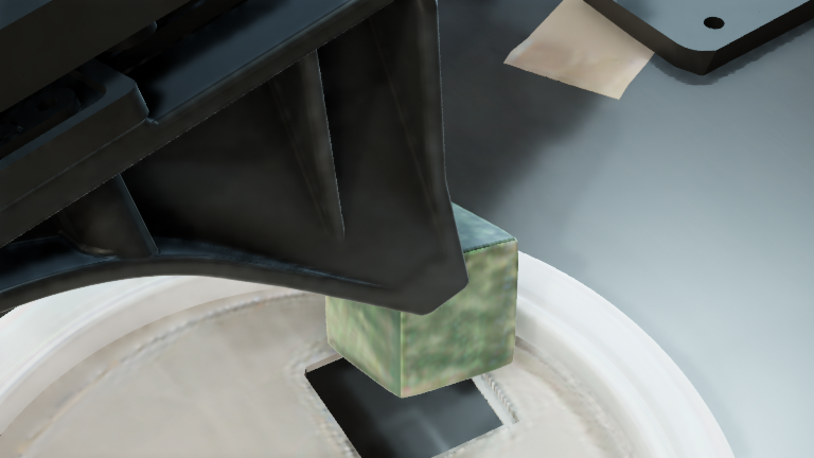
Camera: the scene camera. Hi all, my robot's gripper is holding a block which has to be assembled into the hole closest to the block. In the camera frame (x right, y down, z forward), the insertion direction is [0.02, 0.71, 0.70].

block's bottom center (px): (419, 355)
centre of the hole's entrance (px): (409, 393)
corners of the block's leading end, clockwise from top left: (324, 345), (436, 313), (516, 366), (399, 403)
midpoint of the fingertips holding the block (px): (401, 275)
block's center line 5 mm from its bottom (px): (419, 334)
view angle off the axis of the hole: 39°
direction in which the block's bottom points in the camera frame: [-0.01, 0.92, 0.38]
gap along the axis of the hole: 9.2 mm
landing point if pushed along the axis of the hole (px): (420, 383)
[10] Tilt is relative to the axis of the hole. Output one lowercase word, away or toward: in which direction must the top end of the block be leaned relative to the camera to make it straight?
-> toward
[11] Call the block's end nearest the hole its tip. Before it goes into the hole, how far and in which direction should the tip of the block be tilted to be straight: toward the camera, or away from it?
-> 22° away from the camera
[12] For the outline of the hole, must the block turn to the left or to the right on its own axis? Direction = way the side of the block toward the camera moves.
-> left
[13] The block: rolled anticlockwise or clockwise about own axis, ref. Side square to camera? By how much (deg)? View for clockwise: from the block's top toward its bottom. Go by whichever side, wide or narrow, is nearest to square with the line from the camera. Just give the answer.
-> anticlockwise, 34°
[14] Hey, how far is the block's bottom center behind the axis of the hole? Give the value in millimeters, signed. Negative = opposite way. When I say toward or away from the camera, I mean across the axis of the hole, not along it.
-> 2.8
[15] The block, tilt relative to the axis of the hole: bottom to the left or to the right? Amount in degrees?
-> left, 2°
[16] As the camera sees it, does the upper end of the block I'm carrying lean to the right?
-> Yes
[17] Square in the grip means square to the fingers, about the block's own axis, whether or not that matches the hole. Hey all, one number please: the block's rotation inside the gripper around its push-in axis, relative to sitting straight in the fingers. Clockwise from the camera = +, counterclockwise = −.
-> 2°
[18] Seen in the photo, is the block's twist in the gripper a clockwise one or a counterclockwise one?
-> It's a clockwise twist.
